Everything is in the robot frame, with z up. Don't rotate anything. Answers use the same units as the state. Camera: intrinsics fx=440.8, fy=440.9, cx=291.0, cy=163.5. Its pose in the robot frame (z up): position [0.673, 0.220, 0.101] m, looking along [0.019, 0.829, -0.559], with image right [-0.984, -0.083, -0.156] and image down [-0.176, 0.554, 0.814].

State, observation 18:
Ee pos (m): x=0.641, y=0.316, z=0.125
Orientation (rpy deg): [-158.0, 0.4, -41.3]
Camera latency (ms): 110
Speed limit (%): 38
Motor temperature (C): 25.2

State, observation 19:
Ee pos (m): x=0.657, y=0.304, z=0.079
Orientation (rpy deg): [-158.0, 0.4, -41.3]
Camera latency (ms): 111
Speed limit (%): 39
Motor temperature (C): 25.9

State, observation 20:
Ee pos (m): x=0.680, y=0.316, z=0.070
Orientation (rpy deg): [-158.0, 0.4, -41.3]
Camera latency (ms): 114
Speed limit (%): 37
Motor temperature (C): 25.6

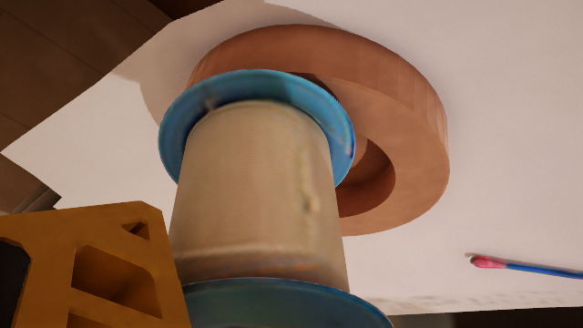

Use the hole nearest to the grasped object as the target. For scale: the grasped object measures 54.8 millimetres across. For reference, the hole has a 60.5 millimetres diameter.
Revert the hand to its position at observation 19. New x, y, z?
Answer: x=0.657, y=0.304, z=0.079
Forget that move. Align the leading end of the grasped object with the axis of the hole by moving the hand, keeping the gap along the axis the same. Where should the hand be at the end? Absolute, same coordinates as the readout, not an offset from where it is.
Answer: x=0.666, y=0.340, z=0.070
